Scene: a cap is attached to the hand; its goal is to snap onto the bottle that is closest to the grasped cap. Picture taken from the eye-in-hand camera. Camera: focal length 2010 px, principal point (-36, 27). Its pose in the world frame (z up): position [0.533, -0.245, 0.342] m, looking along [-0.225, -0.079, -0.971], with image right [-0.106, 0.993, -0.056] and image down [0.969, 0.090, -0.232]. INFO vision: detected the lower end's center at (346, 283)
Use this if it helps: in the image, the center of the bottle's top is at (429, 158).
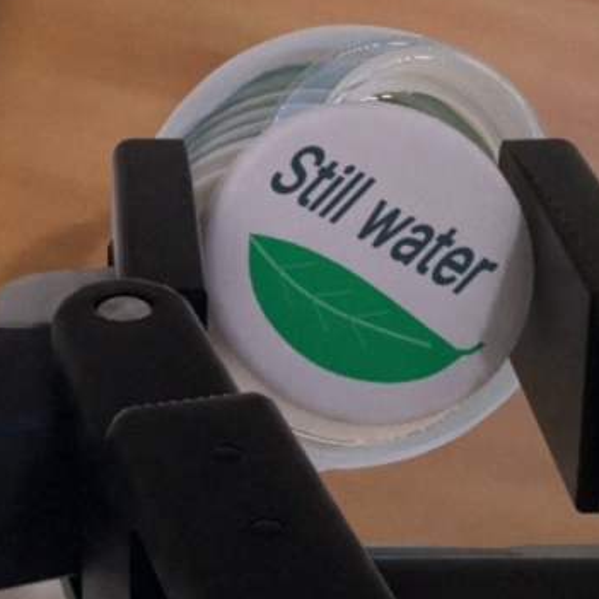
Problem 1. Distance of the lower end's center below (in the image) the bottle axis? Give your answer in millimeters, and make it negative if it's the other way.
14
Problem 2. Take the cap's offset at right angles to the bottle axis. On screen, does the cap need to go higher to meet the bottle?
Yes
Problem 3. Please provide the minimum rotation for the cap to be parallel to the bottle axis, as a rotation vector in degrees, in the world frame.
[0, 3, 0]
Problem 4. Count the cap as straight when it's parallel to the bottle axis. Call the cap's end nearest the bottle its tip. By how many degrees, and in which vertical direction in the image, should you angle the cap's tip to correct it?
3° up
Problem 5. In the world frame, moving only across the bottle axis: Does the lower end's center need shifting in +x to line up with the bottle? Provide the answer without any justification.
no
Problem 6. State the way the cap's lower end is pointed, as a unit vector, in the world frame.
[0.05, 0.00, -1.00]
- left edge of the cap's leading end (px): (187, 283)
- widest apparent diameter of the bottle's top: 241 px
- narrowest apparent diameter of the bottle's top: 226 px
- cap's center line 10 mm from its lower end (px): (360, 267)
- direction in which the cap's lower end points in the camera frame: [0.05, 0.28, 0.96]
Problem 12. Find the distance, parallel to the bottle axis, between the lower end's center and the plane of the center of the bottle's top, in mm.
Hard to tell when looking along the axis: roughly 0 to 22 mm. A side view would settle it.
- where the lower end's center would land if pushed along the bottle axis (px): (335, 292)
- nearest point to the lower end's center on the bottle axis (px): (444, 143)
